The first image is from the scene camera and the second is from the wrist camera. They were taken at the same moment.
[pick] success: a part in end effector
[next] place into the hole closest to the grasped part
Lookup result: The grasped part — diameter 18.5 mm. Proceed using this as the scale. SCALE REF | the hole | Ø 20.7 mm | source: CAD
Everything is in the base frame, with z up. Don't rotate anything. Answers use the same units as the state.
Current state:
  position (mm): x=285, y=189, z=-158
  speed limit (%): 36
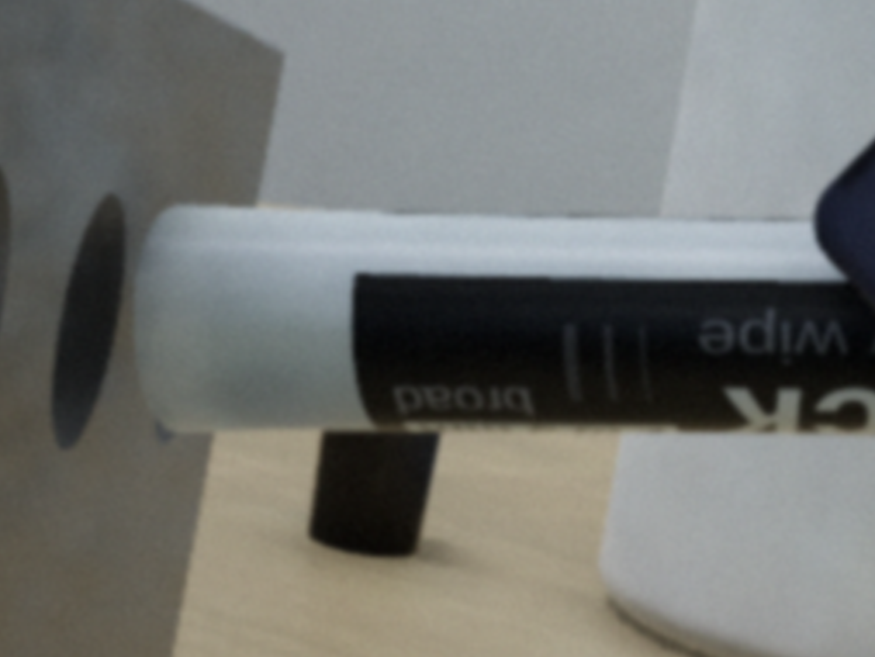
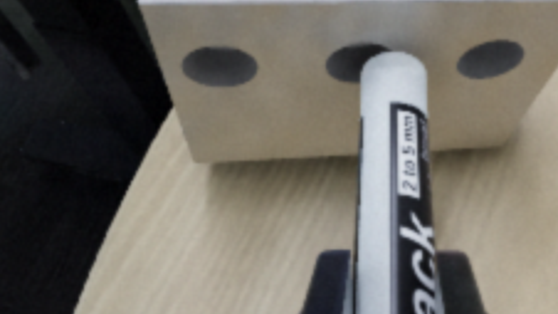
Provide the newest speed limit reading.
36%
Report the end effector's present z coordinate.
-158
